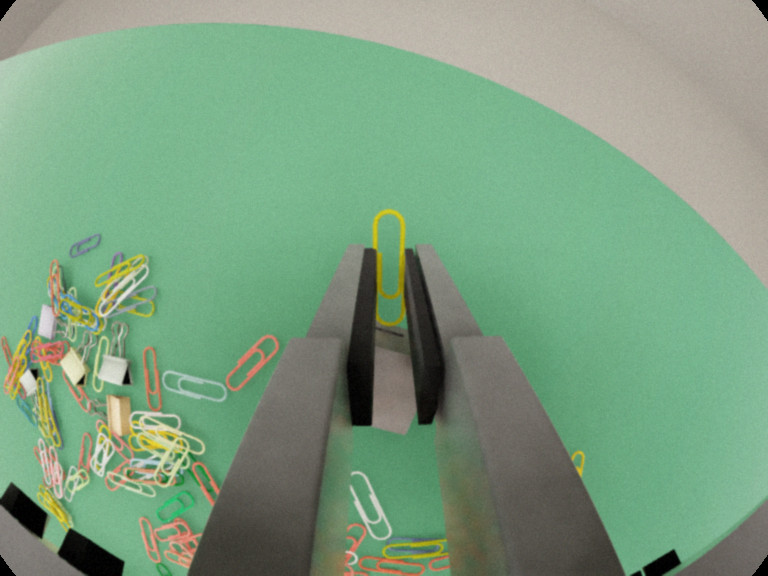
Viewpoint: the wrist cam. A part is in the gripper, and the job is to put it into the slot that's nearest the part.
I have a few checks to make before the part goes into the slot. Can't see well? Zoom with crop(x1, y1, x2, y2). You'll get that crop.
crop(330, 220, 500, 390)
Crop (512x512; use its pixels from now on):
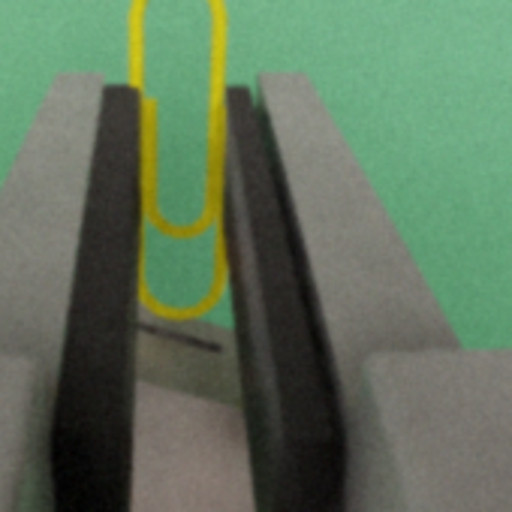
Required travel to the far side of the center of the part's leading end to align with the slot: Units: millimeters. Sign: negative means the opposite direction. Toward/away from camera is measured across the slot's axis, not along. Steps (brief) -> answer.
Leading end at (178, 320), slot at (177, 337)
Gap along the axis ≈ 1.4 mm
Pushed straight in, it lands at (174, 333)
Its miss has a component of 2.7 px to the far side
Scale that way ≈ 4.99 px/mm
Offset = 2.7 / 4.99 = 0.5 mm
Answer: -0.5
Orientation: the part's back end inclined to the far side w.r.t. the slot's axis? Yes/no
no
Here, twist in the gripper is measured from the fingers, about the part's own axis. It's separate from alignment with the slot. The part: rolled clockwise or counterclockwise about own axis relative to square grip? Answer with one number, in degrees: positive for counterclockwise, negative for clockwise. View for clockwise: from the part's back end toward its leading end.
-3
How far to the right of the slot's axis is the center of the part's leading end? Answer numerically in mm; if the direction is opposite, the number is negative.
-0.4
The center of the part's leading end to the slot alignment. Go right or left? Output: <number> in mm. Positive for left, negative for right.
-0.4
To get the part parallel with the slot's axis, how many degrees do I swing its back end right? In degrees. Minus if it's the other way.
13
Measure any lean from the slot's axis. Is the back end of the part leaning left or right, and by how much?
Left, 13°
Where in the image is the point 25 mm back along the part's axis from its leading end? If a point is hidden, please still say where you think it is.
(183, 60)
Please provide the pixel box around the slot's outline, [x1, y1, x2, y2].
[127, 318, 226, 355]
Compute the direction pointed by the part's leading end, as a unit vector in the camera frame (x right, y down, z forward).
[-0.01, 0.89, 0.46]
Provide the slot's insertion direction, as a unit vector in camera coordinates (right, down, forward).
[-0.26, 0.90, 0.35]
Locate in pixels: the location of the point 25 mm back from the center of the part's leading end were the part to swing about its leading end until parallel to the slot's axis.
(257, 62)
